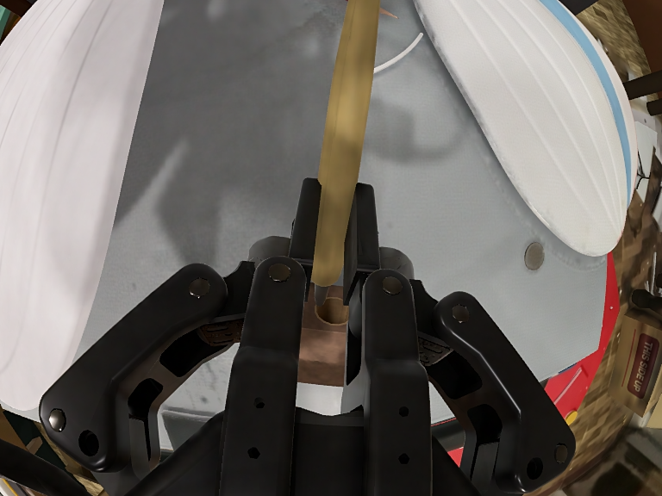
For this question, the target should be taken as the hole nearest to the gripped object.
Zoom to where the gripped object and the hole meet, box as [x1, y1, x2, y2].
[260, 190, 410, 340]
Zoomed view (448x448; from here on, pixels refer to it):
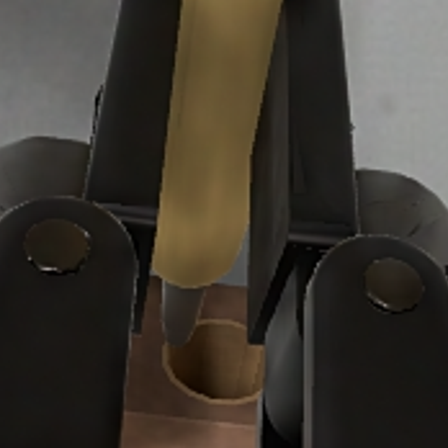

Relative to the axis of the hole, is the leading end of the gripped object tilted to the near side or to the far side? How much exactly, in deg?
5° to the far side

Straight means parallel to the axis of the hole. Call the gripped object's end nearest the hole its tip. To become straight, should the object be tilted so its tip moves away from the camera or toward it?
It should be tilted so its tip moves toward the camera.

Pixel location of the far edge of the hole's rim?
(226, 323)

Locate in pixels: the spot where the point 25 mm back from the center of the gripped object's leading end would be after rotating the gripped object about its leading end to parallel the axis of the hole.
(194, 214)

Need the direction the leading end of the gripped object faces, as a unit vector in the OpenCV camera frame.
[-0.12, 0.78, 0.62]

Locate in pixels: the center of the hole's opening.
(221, 359)

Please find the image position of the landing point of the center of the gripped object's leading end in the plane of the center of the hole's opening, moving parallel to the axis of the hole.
(175, 344)

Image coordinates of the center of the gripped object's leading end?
(176, 339)

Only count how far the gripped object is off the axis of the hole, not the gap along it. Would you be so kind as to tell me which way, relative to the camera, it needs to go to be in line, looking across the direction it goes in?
Toward the camera

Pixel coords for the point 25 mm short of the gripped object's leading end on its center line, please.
(193, 224)

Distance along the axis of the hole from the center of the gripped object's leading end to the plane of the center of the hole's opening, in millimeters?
1.2 mm

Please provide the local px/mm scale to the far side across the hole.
4.4

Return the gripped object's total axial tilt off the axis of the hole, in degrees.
5
